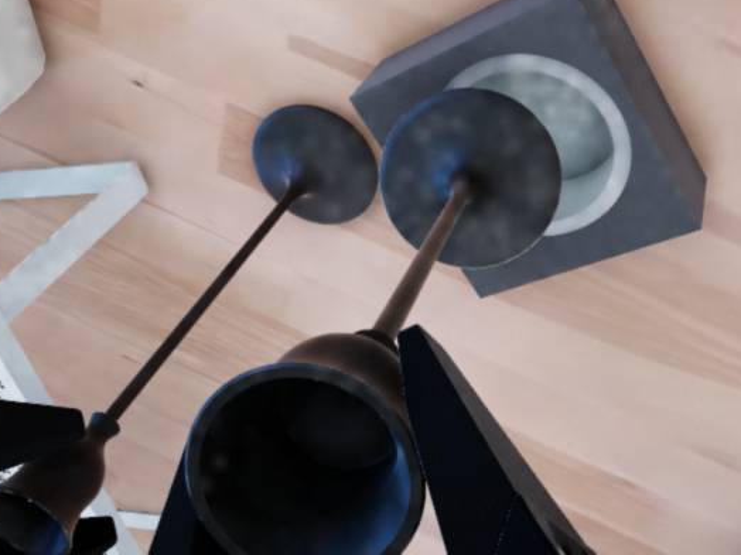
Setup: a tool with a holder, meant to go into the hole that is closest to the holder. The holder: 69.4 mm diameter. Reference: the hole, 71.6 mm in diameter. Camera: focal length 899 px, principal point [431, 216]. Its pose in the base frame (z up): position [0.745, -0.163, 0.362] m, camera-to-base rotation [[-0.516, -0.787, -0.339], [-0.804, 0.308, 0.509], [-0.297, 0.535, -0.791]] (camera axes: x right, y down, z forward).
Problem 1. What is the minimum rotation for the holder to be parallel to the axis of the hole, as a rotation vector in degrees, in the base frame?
[-18, -13, 0]
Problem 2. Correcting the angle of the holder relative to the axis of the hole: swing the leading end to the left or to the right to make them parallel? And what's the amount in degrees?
1° right
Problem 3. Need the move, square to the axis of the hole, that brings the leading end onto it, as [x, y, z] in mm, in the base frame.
[-12.3, -9.1, 0.0]
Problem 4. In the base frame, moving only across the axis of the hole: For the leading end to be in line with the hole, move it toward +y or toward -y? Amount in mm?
9.1 mm -y
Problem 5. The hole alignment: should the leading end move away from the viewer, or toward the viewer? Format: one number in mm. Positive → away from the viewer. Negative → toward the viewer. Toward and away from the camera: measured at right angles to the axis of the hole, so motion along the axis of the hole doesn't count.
0.4
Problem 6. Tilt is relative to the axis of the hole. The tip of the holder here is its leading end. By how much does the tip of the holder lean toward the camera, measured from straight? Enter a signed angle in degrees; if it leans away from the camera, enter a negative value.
-23°
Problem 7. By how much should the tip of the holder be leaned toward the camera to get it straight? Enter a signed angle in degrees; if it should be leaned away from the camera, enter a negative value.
23°
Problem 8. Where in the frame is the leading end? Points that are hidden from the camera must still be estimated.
[470, 178]
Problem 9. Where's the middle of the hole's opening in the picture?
[526, 150]
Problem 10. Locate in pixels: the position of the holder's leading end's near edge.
[509, 95]
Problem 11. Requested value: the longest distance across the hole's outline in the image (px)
173
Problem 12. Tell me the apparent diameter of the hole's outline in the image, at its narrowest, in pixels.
148
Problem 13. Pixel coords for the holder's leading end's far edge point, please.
[433, 256]
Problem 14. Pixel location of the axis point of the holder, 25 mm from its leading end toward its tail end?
[463, 190]
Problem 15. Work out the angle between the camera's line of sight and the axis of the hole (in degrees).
31
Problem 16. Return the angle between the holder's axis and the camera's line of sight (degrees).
12
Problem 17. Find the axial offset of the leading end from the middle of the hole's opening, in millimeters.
36.9
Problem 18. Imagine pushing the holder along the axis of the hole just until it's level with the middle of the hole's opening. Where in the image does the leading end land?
[493, 133]
